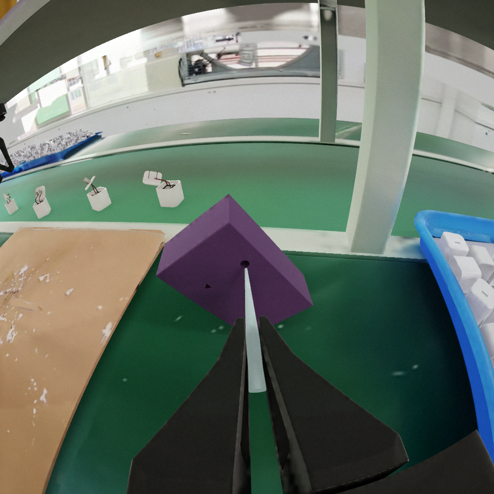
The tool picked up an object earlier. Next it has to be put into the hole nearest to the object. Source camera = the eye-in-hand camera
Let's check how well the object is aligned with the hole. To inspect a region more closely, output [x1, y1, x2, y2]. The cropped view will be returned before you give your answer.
[210, 230, 310, 330]
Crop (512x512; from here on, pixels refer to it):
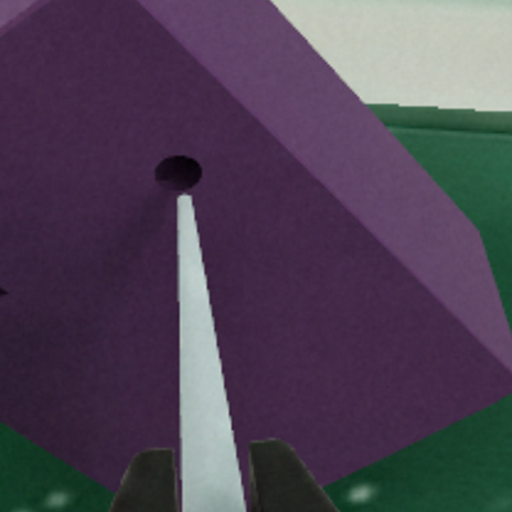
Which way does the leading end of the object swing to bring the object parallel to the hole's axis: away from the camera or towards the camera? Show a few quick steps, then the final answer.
Leading end at [184, 199]
30 mm back along its center line: [208, 449]
If it were straight, that would be at [206, 429]
The difference has a component of 21.7 px away from the camera
At about 6.22 px/mm, that's 21.7 / 6.22 = 3.5 mm
Its back end leans asin(3.5 / 30) = 7° that way, so its leading end points towards the camera
=> Away
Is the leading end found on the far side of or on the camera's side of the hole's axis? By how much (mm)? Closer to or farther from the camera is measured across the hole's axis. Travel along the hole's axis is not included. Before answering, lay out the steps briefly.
Leading end at [184, 199], hole at [178, 173]
Gap along the axis ≈ 3.5 mm
Pushed straight in, it lands at [182, 176]
Its miss has a component of 3.1 px away from the camera
Scale that way ≈ 6.76 px/mm
Offset = 3.1 / 6.76 = 0.5 mm
=> Far side, 0.5 mm
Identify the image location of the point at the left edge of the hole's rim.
[154, 175]
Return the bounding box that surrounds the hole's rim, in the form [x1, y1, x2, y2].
[154, 155, 202, 191]
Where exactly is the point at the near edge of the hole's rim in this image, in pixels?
[176, 155]
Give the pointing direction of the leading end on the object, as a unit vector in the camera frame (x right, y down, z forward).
[-0.07, -0.71, 0.70]
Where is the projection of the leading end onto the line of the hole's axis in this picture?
[180, 196]
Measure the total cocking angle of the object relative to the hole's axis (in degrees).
7°
